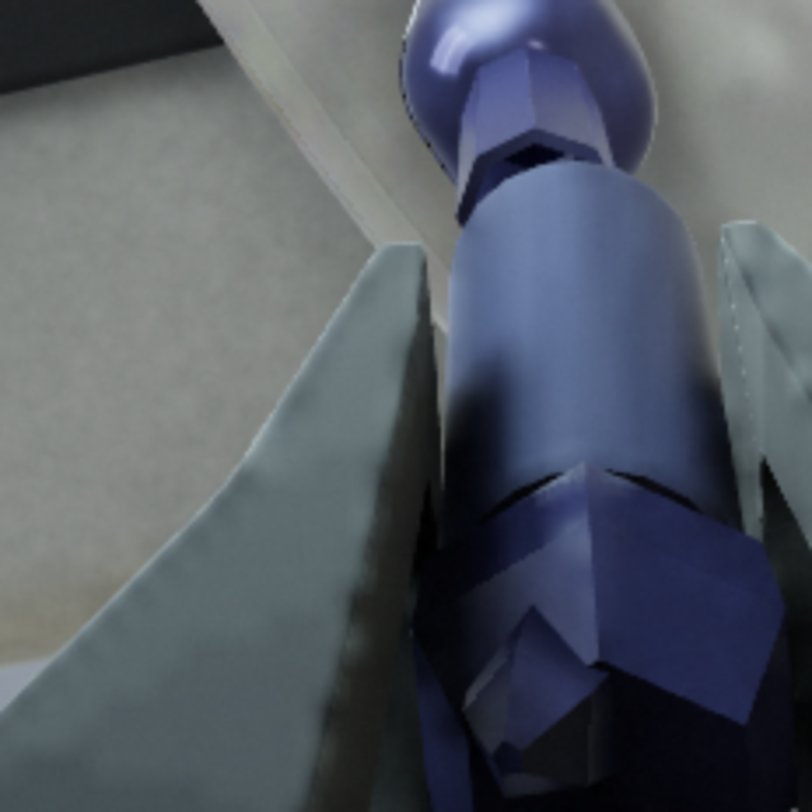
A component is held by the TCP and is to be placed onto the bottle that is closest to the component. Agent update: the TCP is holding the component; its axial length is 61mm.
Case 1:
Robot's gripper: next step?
Swing the component's rear end 8° towards the camera, pivoting on its leading end. Shift the component 3 mm left and 1 mm away from the camera. Then guide it straight on.
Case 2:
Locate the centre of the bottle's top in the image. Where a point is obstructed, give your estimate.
x=540, y=211
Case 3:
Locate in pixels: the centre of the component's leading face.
x=575, y=277
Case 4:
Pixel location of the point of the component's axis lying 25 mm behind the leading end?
x=587, y=454
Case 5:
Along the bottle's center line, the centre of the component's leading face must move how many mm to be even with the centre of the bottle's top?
21 mm
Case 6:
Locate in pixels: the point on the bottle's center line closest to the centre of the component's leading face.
x=544, y=288
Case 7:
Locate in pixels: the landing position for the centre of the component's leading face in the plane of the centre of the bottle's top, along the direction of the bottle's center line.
x=566, y=202
